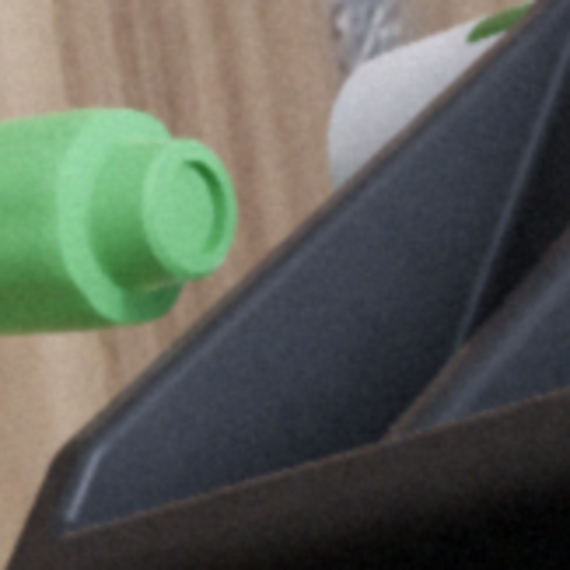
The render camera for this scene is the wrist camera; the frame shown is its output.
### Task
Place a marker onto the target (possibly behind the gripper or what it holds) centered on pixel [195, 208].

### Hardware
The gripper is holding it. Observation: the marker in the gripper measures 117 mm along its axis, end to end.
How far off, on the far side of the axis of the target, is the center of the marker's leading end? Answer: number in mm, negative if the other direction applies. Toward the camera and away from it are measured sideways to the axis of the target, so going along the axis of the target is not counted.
+8.2

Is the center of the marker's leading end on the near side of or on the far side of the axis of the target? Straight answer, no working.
far side

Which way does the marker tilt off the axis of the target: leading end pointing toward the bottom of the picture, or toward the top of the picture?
down

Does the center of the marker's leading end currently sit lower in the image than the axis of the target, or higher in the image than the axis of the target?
higher

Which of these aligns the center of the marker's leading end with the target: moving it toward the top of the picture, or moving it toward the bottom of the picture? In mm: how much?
down, 1.2 mm

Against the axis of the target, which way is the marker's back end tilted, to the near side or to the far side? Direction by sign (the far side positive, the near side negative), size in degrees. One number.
-12

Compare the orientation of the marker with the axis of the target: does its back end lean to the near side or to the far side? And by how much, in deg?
near side, 12°
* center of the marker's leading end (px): x=414, y=168
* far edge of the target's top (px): x=241, y=203
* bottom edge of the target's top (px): x=202, y=281
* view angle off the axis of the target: 49°
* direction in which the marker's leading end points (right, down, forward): [-0.60, 0.33, 0.73]
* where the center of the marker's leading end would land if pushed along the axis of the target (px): x=262, y=185
